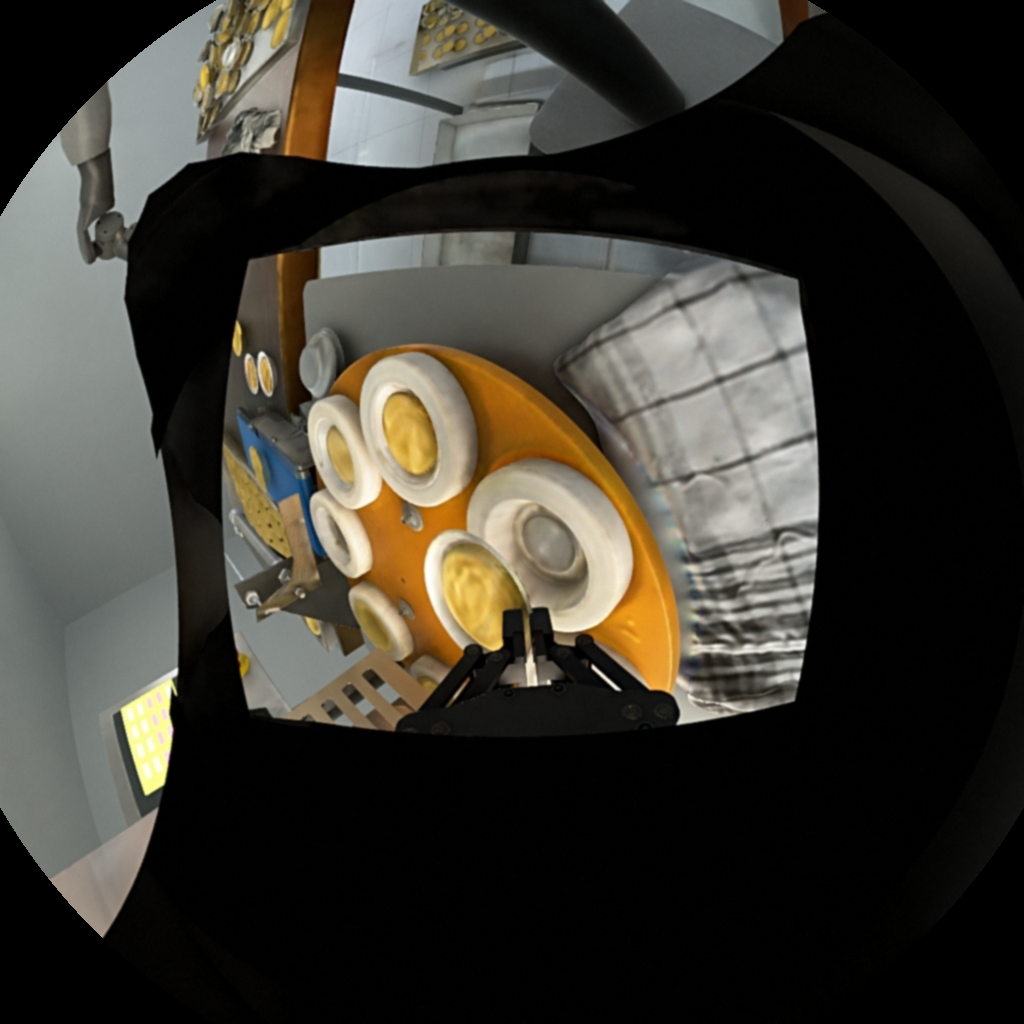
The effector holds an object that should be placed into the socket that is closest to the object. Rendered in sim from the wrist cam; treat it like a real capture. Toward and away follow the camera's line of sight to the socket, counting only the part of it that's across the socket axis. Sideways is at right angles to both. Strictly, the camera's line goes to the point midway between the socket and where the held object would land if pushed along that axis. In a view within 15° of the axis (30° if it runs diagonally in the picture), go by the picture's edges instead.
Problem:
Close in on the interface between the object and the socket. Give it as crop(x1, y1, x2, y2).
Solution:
crop(400, 440, 660, 700)
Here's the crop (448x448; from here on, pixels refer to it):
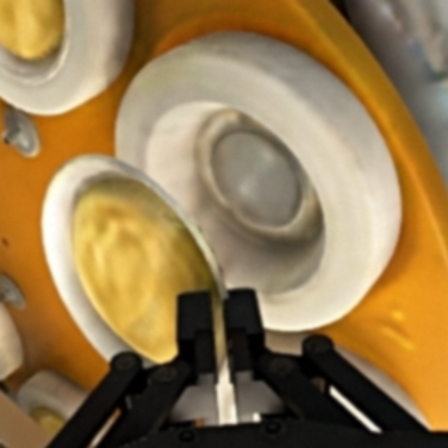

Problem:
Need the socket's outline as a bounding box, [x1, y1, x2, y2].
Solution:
[149, 103, 324, 295]

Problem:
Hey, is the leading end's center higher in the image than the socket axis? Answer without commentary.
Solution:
no

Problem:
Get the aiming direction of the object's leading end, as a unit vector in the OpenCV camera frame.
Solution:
[0.65, -0.29, 0.70]

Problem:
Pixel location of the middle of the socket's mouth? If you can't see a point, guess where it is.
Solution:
[230, 204]

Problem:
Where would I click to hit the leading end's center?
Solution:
[161, 261]

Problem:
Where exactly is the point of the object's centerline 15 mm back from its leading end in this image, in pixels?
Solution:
[124, 283]

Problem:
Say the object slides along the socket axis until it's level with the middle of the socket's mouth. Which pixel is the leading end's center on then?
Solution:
[231, 206]

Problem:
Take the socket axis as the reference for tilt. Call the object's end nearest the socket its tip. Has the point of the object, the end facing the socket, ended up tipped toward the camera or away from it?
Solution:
Away from it

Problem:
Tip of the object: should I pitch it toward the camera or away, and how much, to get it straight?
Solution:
Toward, 3°

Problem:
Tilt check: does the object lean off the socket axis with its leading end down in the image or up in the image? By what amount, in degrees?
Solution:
down, 5 degrees

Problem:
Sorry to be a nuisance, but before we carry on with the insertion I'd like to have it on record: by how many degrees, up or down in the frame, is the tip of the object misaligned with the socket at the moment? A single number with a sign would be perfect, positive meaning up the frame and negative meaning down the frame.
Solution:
-5°

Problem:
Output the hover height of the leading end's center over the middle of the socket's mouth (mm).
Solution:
34.5 mm

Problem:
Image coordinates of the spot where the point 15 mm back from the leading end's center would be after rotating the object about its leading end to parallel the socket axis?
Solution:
[126, 288]
